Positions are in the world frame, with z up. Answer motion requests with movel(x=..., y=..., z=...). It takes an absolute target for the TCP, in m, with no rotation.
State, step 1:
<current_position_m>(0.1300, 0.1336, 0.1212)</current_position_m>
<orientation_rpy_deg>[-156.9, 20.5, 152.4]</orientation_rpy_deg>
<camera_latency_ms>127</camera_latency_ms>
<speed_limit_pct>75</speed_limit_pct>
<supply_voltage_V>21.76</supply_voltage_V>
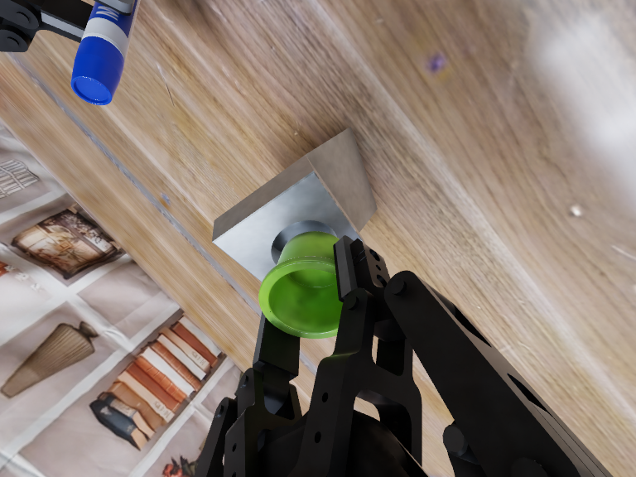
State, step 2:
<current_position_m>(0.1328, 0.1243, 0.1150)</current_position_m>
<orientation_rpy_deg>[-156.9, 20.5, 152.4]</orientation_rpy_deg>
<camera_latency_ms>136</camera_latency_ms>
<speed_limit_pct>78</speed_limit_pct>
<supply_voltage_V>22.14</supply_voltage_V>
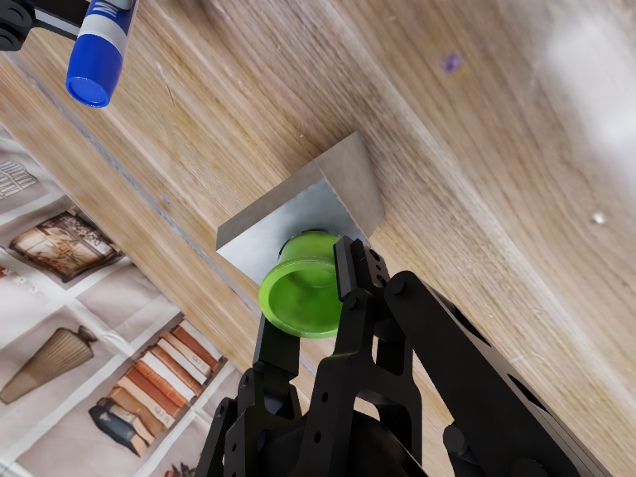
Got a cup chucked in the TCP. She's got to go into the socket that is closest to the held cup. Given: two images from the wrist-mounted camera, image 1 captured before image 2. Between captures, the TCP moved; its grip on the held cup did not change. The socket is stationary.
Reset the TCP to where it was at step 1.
movel(x=0.1300, y=0.1336, z=0.1212)
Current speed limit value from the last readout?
78%
